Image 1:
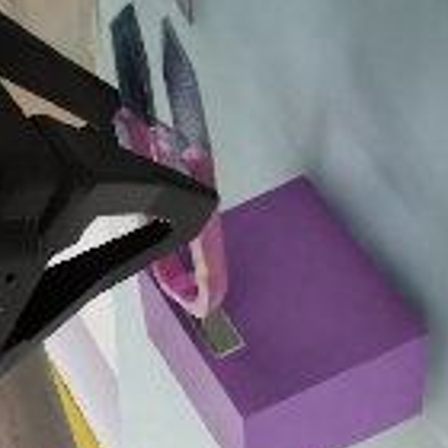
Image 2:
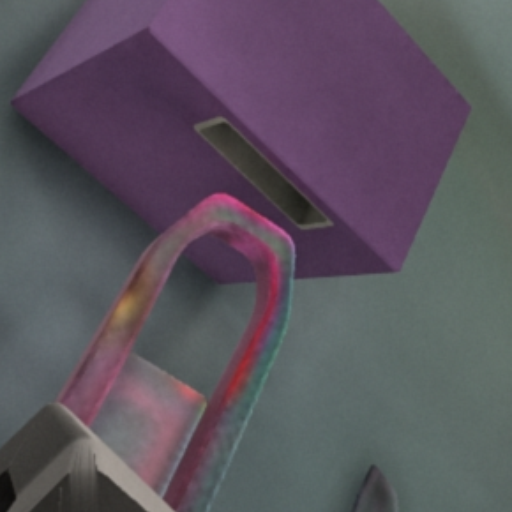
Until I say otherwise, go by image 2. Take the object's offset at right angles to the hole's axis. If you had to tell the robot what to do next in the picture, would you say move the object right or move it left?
I'd say move it left.
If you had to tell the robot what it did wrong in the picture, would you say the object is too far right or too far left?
I'd say it's too far right.
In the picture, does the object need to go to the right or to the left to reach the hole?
It needs to go to the left.
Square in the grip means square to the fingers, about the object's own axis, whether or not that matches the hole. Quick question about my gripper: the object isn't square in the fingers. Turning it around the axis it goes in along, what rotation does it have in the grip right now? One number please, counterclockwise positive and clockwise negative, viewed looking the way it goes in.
12°
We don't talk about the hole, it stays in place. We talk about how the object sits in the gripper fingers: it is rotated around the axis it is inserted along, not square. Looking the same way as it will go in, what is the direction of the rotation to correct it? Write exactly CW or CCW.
CW
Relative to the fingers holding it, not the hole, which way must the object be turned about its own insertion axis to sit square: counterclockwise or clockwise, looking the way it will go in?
Clockwise
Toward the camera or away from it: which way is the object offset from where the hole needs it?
Toward
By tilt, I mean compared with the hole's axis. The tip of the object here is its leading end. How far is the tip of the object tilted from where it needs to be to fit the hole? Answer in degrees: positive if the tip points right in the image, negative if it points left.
-2°
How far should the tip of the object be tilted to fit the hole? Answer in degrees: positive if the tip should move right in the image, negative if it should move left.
+2°
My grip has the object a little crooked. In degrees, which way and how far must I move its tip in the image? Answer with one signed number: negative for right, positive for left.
-2°
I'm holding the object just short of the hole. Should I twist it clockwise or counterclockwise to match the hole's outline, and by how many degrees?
Clockwise, 16 degrees.
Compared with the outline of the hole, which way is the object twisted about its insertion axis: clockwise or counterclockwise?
It's twisted counterclockwise.
